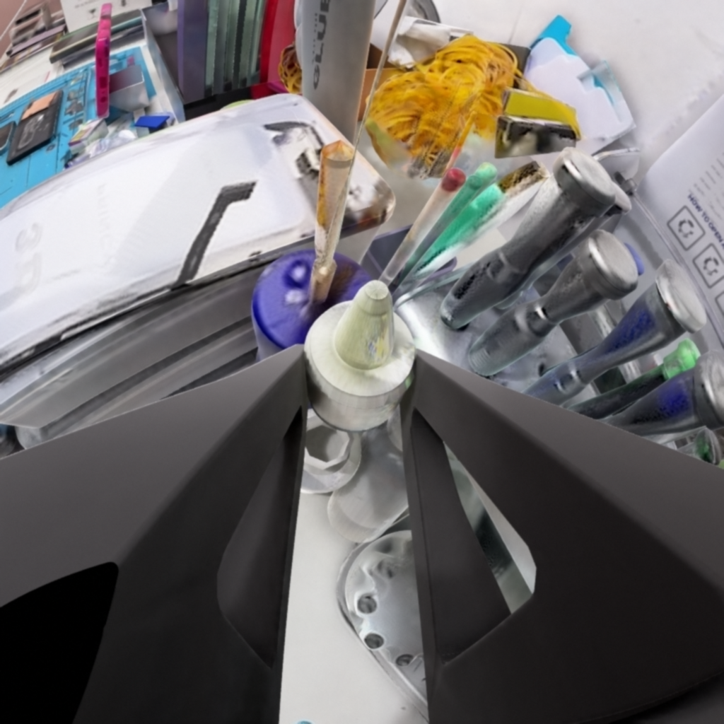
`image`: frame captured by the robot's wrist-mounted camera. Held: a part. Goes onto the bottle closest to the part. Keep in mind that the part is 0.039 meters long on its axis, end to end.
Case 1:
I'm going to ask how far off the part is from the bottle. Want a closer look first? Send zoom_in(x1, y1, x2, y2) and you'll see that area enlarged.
zoom_in(180, 220, 460, 500)
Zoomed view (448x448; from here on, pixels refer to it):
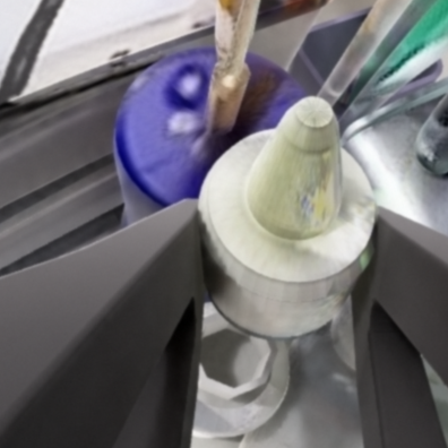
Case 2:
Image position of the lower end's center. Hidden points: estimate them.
(275, 269)
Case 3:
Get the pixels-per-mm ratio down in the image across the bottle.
4.9
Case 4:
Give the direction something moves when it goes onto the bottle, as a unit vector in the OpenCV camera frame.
[-0.18, 0.33, 0.93]
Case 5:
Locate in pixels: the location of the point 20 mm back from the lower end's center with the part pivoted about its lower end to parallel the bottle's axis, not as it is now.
(301, 224)
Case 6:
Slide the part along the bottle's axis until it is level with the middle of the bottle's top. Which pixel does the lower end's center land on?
(250, 311)
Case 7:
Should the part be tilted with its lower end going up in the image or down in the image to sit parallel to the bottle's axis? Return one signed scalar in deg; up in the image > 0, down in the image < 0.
7
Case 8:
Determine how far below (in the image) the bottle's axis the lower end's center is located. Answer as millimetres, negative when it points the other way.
-8
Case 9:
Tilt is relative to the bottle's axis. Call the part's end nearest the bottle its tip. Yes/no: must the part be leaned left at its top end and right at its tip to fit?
no
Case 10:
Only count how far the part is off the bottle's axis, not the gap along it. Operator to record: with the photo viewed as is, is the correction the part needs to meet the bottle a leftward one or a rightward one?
Leftward
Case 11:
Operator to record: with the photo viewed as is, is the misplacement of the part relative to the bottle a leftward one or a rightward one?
Rightward
